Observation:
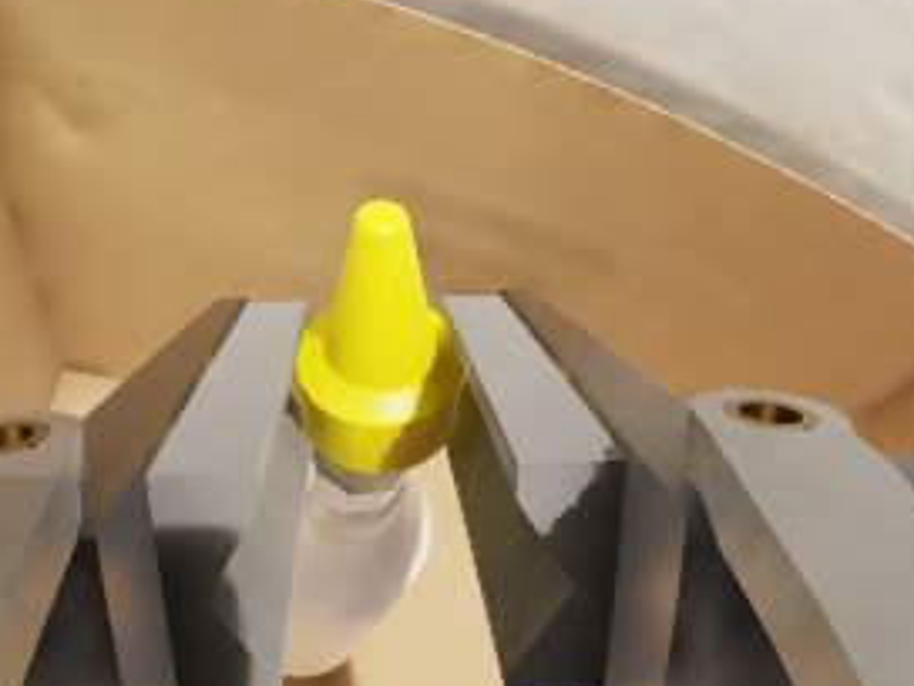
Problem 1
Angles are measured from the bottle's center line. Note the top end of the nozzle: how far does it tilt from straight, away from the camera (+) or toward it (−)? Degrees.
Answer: 8°
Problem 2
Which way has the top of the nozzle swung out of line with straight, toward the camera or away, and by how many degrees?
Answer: Away from the camera, 8°
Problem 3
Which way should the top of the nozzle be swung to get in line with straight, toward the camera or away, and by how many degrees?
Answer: Toward the camera, 8°
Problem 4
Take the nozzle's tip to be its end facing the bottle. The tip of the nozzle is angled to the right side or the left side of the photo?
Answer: It is angled to the right side.
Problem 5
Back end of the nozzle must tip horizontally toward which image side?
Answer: Right
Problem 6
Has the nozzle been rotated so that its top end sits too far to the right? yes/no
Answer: no
